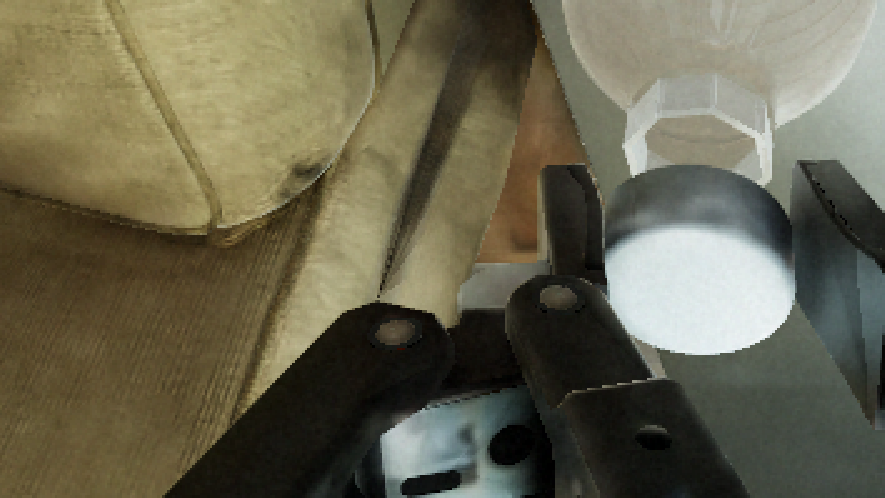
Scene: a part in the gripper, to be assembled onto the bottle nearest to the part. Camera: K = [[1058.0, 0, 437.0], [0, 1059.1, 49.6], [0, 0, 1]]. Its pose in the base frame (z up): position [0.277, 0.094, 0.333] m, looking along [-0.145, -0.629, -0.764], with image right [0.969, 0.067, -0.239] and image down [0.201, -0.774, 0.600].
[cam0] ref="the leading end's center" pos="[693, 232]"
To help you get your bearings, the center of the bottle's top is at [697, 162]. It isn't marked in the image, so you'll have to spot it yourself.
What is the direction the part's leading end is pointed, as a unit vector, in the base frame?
[-0.01, -0.02, -1.00]
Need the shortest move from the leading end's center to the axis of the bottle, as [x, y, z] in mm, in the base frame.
[-0.7, 2.8, 0.0]
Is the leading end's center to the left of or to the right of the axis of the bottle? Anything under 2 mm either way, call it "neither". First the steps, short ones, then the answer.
Leading end at [693, 232], bottle at [697, 162]
Gap along the axis ≈ 13.4 mm
Pushed straight on, it lands at [697, 174]
Its miss has a component of 1.4 px to the right
Scale that way ≈ 6.13 px/mm
Offset = 1.4 / 6.13 = 0.2 mm
Final answer: neither
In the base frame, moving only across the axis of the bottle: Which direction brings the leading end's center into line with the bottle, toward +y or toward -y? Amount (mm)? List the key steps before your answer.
Move to the right ≈ -0.2 mm, along [0.99, 0.16, 0.00]
Move further from the camera ≈ -2.8 mm, along [0.16, -0.99, 0.00]
y: -0.2 × 0.16 + -2.8 × -0.99 = 2.7 mm
Final answer: +y, 2.7 mm
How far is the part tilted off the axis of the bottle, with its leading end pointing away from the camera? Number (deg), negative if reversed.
1
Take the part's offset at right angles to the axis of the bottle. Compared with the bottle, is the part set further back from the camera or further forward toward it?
Further back
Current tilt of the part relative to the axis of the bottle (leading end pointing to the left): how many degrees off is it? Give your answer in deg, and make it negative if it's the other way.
1
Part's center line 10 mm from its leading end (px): [690, 280]
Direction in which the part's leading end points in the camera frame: [0.22, -0.59, 0.78]
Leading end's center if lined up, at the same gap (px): [692, 219]
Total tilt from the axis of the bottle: 1°
